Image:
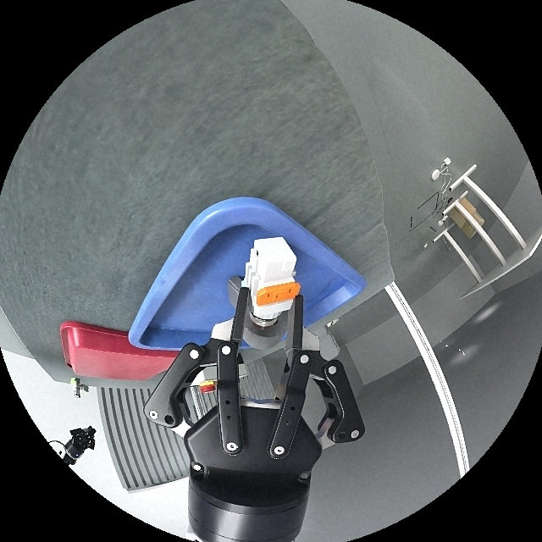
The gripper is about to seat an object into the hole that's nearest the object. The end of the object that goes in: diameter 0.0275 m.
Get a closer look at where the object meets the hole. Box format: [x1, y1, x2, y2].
[190, 220, 340, 370]
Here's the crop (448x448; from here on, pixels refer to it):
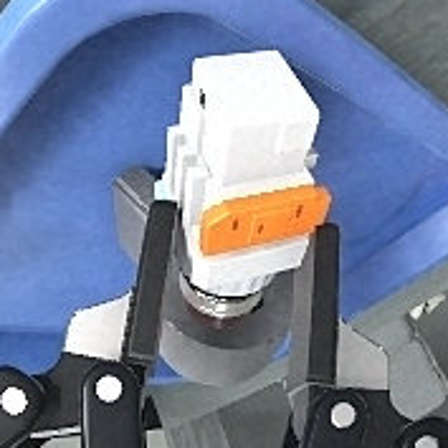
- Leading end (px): (218, 299)
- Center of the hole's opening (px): (230, 273)
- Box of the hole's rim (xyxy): [183, 231, 276, 317]
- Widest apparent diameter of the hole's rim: 94 px
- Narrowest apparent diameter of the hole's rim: 84 px
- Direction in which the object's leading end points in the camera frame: [-0.13, 0.71, 0.69]
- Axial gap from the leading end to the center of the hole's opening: 1.7 mm
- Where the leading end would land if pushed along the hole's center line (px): (217, 301)
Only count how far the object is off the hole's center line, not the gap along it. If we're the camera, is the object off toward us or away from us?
toward us
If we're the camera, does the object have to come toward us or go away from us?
away from us
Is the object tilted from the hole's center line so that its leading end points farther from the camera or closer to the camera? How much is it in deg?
Closer, 9°
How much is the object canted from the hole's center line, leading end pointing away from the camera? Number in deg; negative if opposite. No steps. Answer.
-9
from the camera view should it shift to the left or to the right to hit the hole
to the right
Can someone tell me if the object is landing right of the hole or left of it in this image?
It's landing left of it.
